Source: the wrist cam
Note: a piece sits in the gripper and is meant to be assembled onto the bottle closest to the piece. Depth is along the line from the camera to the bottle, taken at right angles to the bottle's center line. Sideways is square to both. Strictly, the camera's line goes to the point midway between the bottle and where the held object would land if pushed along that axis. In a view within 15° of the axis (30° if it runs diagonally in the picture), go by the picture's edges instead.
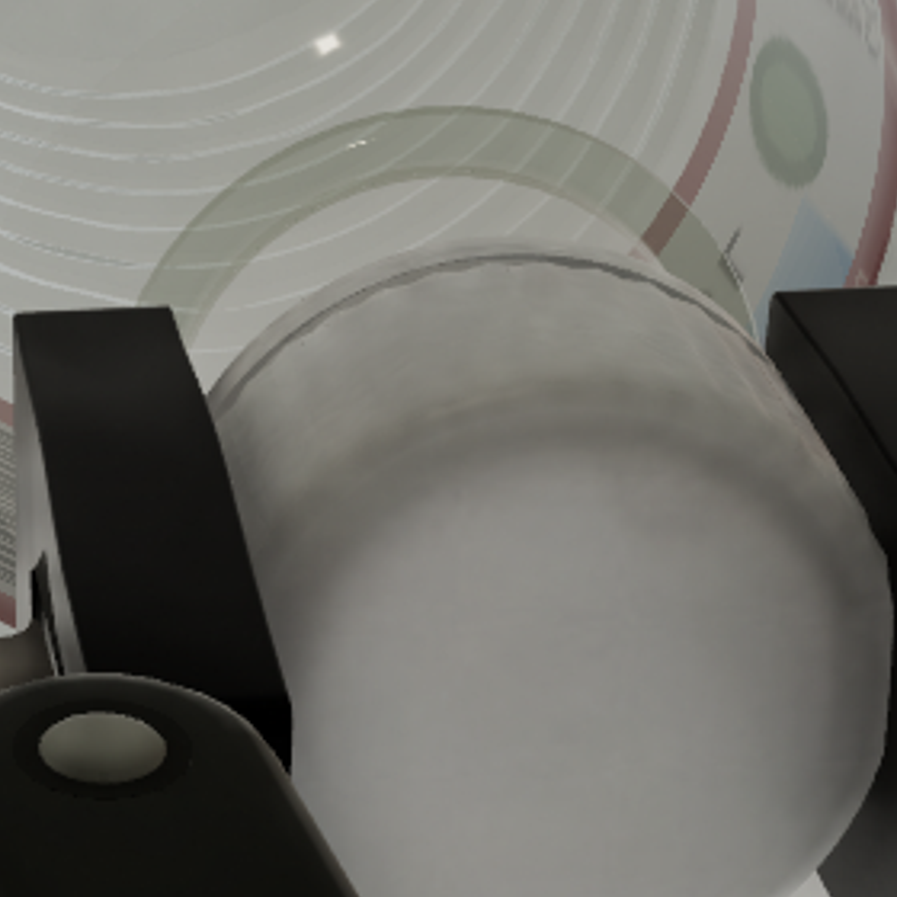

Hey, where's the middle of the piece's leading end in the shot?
[487, 549]

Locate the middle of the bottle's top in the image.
[438, 432]

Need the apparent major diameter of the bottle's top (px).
667

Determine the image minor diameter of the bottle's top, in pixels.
604

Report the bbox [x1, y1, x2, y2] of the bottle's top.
[108, 115, 770, 730]

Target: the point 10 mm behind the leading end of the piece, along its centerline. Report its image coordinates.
[530, 649]

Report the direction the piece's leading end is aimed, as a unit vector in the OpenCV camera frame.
[-0.03, -0.38, 0.92]

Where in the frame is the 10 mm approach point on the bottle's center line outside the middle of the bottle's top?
[476, 517]

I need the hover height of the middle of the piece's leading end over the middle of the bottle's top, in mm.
9.3

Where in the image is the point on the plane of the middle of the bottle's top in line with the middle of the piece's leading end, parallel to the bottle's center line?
[452, 468]

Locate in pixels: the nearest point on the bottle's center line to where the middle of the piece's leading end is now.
[473, 511]

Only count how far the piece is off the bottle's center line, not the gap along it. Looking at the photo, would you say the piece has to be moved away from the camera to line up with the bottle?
No

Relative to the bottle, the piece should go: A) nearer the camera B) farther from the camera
A
